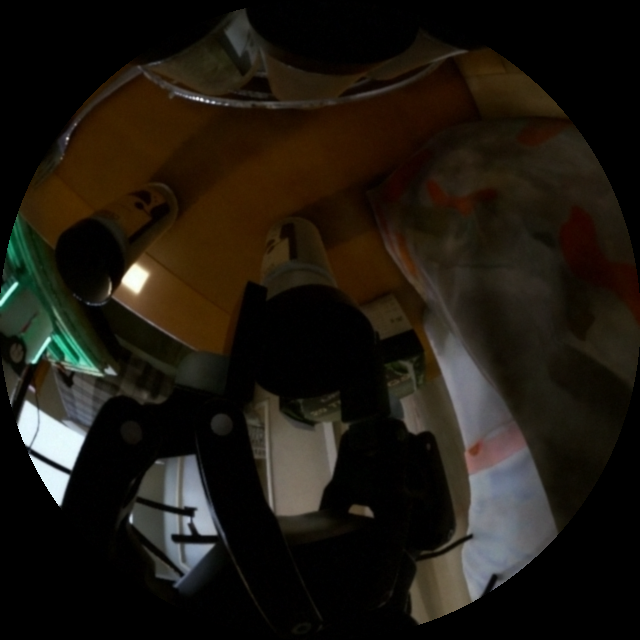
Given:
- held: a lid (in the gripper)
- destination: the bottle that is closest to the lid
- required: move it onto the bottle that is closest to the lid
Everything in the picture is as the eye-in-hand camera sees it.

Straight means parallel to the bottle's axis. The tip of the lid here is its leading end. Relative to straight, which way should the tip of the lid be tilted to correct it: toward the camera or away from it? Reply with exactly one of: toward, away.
toward
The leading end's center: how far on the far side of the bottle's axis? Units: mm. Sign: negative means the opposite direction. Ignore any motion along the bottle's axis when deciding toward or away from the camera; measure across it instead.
-10.6
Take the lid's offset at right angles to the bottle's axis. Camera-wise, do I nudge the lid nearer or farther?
farther
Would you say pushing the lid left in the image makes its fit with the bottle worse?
No
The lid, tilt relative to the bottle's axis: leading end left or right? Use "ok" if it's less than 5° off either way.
left
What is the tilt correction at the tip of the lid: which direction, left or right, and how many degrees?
Right, 7°
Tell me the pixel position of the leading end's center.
(307, 338)
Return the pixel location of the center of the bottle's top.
(298, 300)
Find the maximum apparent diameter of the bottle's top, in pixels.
81 px
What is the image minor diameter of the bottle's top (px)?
62 px
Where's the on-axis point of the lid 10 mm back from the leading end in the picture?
(313, 356)
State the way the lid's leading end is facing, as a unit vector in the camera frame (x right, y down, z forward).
[-0.25, -0.56, 0.79]
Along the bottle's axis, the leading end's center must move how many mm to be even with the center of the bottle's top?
35.0 mm
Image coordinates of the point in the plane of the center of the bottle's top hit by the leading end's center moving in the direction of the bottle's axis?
(300, 284)
